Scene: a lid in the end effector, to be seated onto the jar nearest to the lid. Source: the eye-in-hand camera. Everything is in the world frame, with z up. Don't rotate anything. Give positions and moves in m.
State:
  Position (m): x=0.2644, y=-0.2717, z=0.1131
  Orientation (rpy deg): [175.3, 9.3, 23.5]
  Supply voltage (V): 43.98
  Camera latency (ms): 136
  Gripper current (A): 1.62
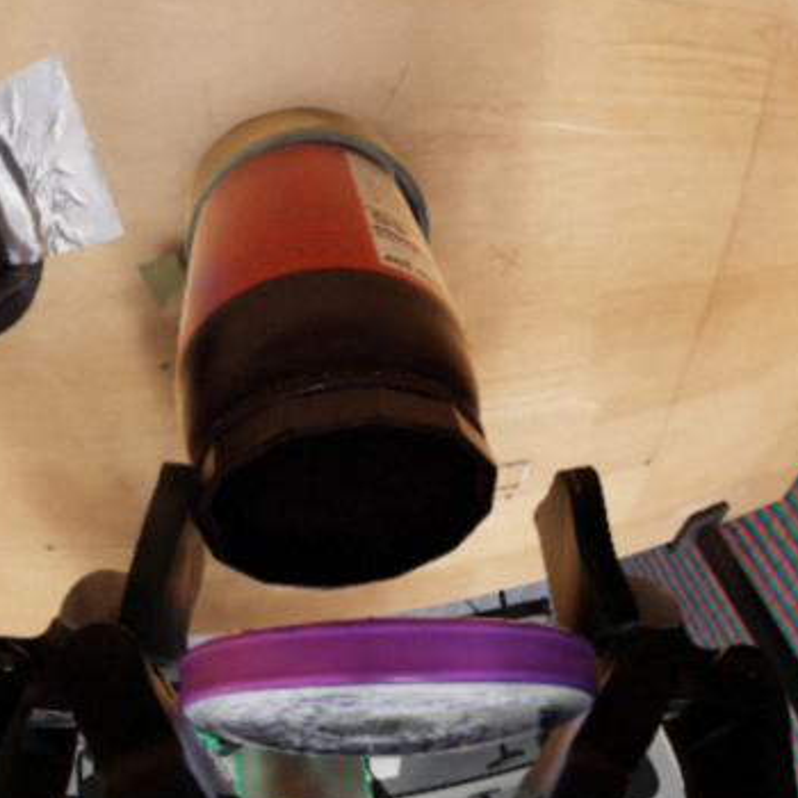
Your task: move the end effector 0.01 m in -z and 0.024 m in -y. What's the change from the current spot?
x=0.0000, y=-0.0240, z=-0.0100
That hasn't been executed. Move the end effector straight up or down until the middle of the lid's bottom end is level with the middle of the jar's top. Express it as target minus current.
x=0.0000, y=0.0000, z=-0.0350
